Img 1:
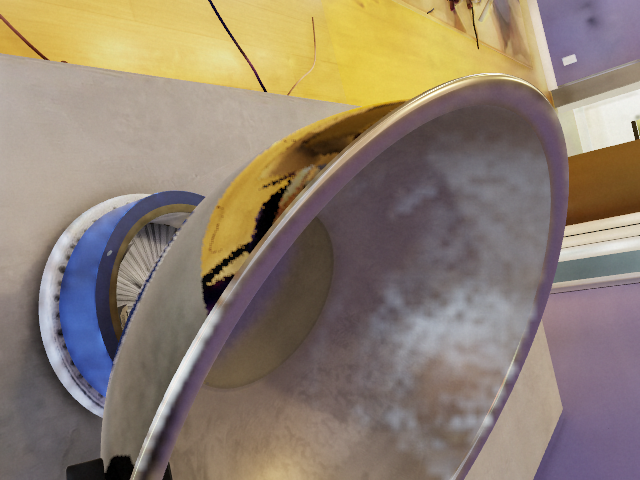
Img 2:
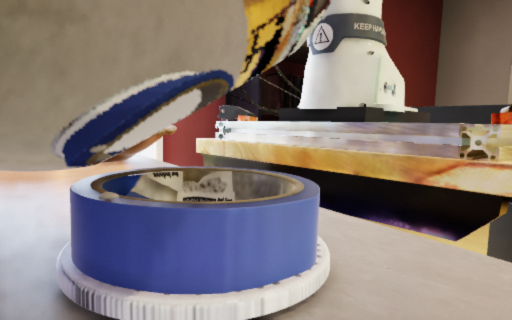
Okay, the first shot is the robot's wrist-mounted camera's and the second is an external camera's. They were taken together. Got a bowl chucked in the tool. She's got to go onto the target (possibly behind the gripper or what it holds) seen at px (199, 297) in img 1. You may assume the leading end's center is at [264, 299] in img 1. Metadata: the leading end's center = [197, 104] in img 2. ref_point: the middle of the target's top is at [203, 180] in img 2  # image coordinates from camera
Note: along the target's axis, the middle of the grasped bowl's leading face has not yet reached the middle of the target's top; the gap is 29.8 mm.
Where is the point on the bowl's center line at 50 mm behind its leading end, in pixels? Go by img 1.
[357, 360]
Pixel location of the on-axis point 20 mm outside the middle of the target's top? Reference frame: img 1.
[232, 291]
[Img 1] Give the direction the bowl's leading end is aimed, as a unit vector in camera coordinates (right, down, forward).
[-0.71, -0.35, 0.61]
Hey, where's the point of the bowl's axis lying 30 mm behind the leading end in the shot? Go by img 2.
[153, 29]
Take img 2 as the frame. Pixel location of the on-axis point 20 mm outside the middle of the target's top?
[204, 130]
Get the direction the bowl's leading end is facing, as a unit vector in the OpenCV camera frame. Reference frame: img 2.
[0.48, 0.84, 0.24]
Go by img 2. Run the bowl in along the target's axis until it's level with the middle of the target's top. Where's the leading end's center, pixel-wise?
[196, 184]
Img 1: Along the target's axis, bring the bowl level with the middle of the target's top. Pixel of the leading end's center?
[213, 307]
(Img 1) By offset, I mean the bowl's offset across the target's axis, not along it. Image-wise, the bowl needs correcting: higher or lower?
Higher
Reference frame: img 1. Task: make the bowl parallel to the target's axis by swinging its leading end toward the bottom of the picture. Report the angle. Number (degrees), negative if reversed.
31
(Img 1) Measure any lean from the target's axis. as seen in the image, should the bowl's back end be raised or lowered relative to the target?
it should be raised.
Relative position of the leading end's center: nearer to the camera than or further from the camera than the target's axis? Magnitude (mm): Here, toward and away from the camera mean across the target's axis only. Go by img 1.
Further, 7 mm
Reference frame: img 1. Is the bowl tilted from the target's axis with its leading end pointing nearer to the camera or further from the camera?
Further
